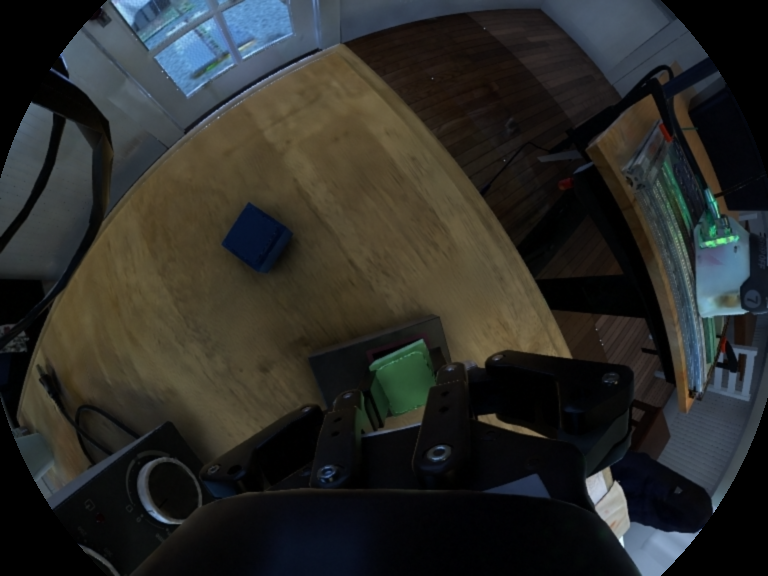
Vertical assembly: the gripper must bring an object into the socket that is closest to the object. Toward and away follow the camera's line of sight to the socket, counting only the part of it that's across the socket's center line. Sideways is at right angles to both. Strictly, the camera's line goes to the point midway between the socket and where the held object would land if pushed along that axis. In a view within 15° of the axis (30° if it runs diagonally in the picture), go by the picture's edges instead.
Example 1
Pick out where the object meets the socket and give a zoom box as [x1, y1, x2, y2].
[340, 290, 460, 410]
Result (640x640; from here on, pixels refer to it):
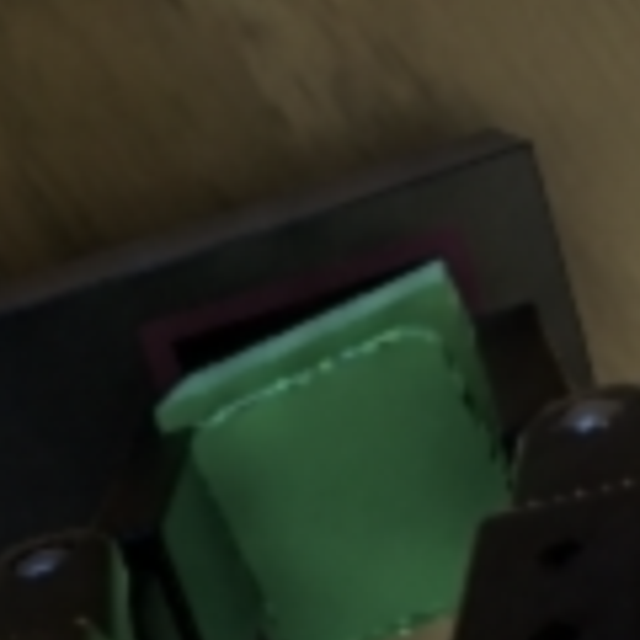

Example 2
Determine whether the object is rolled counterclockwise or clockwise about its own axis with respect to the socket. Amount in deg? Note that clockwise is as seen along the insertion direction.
9 degrees counterclockwise

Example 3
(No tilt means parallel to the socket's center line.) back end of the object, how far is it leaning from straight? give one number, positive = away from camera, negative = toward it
-12°

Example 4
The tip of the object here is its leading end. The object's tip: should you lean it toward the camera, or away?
toward

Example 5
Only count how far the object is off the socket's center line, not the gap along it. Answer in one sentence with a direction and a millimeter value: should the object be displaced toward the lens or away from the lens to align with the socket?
It should be displaced 1.3 mm toward the lens.

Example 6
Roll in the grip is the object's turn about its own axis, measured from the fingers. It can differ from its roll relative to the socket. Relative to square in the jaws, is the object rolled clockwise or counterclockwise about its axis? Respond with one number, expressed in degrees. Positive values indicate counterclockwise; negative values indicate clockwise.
9
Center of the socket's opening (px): (346, 427)
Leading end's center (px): (372, 445)
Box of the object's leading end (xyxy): [184, 258, 561, 620]
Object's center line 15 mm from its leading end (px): (365, 477)
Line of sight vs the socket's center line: 20 degrees
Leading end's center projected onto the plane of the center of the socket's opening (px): (362, 430)
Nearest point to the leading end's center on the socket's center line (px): (356, 442)
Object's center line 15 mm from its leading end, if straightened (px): (401, 489)
